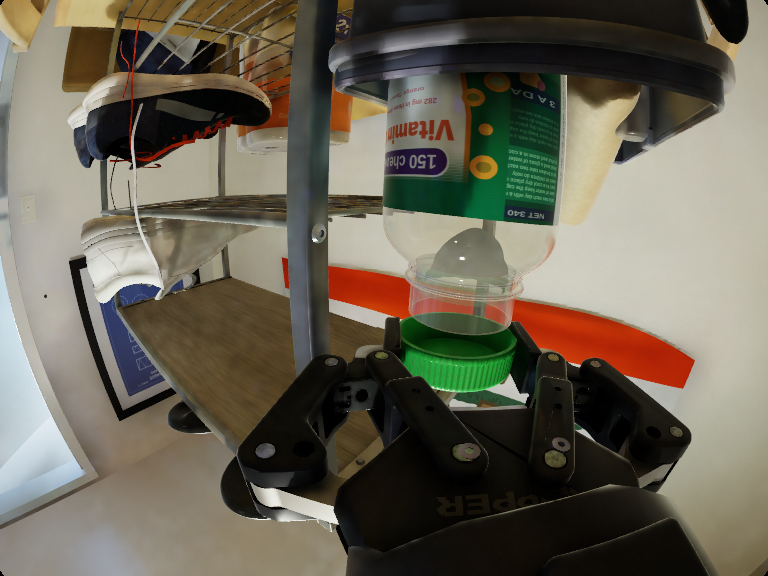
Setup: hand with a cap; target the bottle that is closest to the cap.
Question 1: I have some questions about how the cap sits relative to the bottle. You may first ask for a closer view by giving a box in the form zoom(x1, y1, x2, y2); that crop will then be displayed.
zoom(360, 230, 570, 440)
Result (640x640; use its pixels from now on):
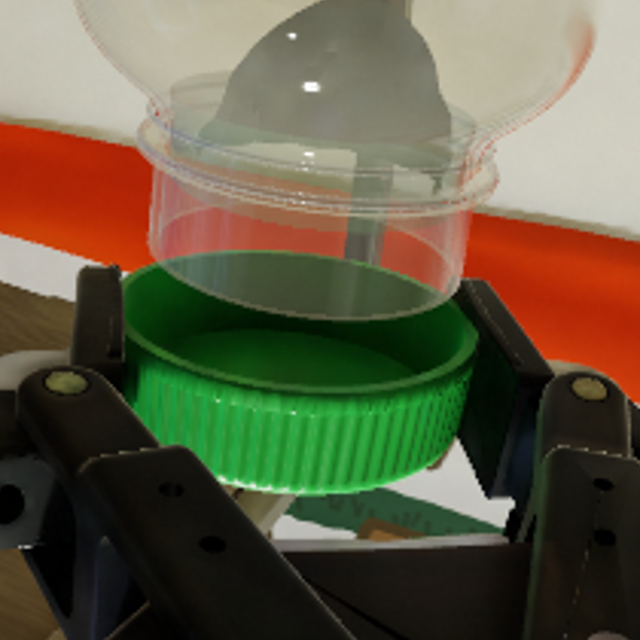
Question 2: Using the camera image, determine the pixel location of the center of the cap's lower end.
(294, 309)
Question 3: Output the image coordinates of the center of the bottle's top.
(304, 254)
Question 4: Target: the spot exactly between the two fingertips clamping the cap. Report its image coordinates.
(276, 310)
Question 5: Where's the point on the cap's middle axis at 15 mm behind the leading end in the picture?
(284, 394)
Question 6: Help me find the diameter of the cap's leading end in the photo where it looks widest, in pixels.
374 px
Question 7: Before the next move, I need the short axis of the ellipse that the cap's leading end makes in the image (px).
140 px
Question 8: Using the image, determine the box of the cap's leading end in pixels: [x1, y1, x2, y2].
[106, 248, 479, 394]
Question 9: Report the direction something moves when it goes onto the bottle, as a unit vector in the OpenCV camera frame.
[0.04, -0.95, -0.30]
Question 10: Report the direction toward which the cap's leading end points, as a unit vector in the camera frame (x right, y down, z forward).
[0.03, -0.97, -0.25]
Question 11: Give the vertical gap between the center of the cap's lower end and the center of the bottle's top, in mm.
8.1 mm
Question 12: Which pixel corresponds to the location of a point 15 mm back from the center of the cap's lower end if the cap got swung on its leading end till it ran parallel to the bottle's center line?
(282, 391)
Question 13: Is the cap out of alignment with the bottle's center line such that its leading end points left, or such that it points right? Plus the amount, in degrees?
left, 1 degree
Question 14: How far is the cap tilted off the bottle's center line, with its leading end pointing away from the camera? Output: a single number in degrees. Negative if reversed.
3
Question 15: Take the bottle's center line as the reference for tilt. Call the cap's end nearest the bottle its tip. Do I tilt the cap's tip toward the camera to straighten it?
Yes.
